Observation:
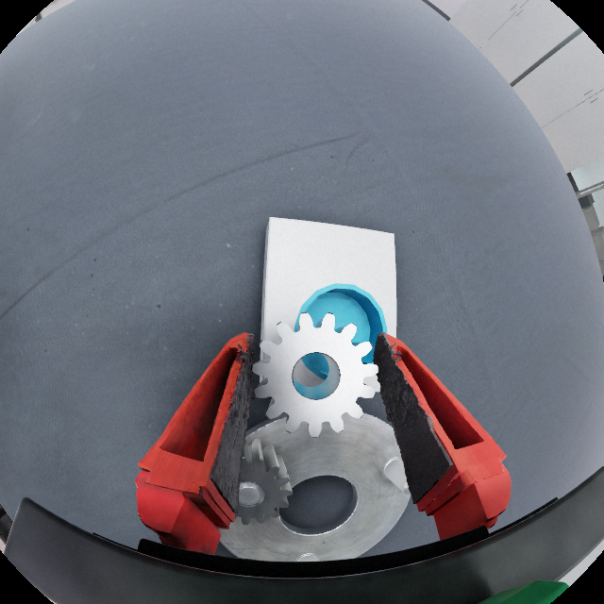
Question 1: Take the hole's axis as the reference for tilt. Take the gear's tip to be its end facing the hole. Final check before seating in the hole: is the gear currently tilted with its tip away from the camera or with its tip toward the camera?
It is tilted with its tip 10.8° away from the camera.
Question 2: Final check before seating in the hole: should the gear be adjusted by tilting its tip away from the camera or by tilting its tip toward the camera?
It should be adjusted by tilting its tip 10.8° toward the camera.
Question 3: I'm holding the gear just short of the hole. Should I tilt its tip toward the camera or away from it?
Toward the camera.
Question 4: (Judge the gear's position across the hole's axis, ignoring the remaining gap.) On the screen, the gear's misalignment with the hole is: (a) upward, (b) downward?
(b) downward
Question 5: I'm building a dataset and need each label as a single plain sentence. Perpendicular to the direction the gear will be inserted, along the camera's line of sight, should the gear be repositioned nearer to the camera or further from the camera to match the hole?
It should be repositioned further from the camera.
